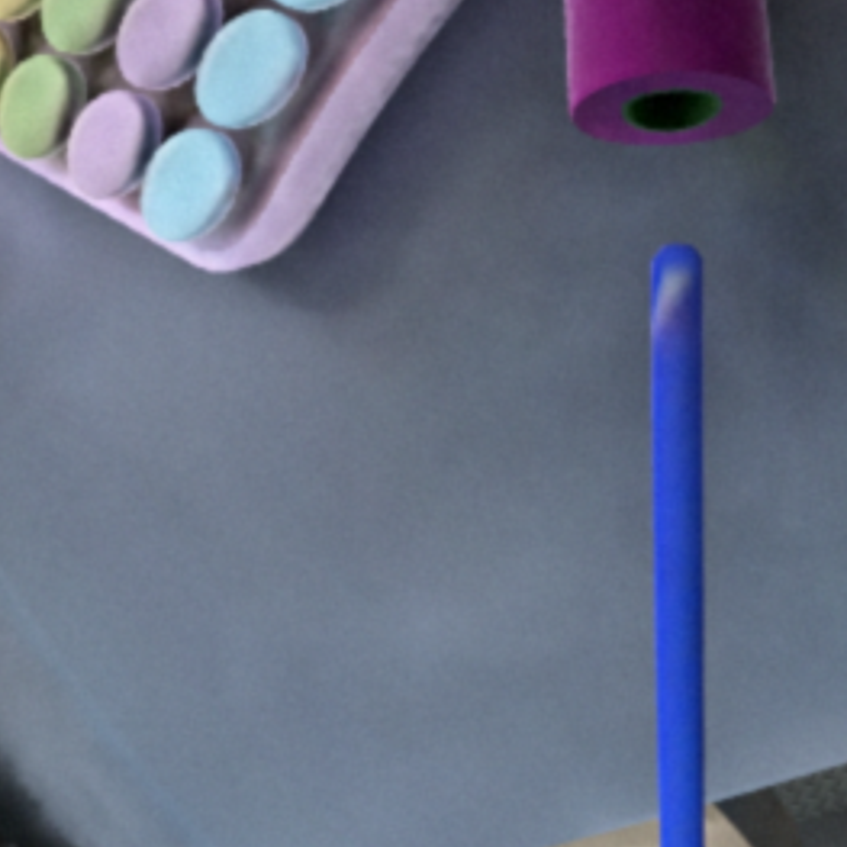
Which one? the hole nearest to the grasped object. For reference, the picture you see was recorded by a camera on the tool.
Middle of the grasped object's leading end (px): (677, 245)
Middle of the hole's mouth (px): (672, 112)
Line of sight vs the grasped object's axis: 76 degrees
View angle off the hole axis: 67 degrees
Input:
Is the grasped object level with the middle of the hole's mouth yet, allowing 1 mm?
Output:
No
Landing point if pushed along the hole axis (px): (670, 143)
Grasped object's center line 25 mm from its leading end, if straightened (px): (692, 458)
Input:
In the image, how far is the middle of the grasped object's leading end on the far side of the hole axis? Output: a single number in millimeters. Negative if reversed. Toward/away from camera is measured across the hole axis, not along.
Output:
9.8
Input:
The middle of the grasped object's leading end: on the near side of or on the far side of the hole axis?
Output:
Far side
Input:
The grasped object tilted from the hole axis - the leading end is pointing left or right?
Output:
Right
